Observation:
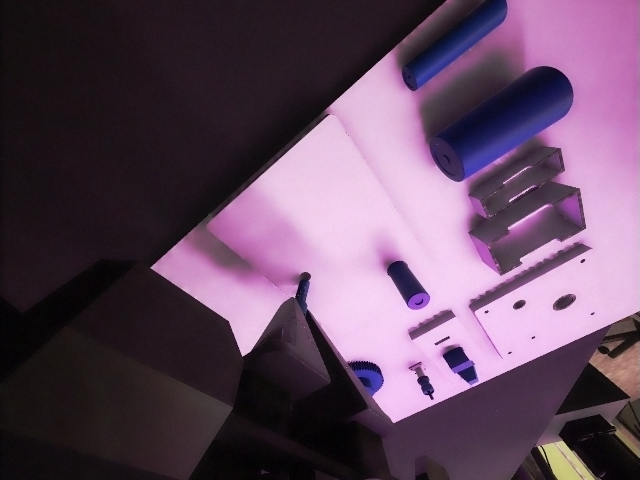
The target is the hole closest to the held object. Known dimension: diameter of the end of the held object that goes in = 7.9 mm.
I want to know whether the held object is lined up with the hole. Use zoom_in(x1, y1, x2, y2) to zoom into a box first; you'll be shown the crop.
zoom_in(260, 240, 360, 340)
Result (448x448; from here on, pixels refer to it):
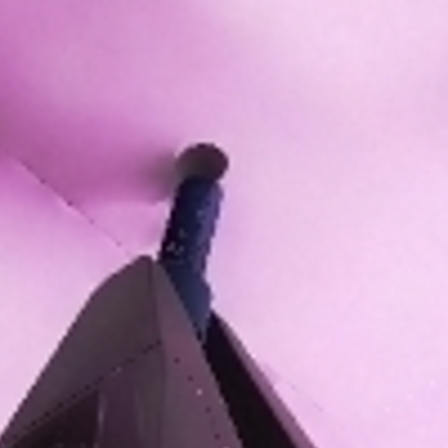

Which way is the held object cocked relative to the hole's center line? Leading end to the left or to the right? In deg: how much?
Right, 14 deg

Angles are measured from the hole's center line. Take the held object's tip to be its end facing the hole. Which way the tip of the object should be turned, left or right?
It should be turned to the left.

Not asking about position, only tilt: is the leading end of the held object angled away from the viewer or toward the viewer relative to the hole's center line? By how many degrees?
Toward, 10 deg

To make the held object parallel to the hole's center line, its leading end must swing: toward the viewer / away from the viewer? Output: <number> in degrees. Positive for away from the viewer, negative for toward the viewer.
10

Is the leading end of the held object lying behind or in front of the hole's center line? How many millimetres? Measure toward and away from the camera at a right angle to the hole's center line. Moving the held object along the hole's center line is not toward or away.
Behind, 3.4 mm

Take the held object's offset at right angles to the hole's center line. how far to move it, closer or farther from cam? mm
closer, 3.4 mm

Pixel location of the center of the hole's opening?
(201, 165)

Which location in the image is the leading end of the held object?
(200, 190)

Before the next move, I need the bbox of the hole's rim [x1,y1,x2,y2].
[176, 144, 227, 185]

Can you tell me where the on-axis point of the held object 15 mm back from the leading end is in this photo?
(181, 262)

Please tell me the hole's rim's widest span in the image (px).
51 px

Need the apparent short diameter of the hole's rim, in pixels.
41 px

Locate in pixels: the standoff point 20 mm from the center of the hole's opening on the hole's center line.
(206, 245)

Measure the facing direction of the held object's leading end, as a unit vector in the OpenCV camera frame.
[0.15, -0.62, 0.77]

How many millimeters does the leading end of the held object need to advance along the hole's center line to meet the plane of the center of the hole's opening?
2.5 mm

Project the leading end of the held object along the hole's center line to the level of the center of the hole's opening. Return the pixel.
(199, 181)
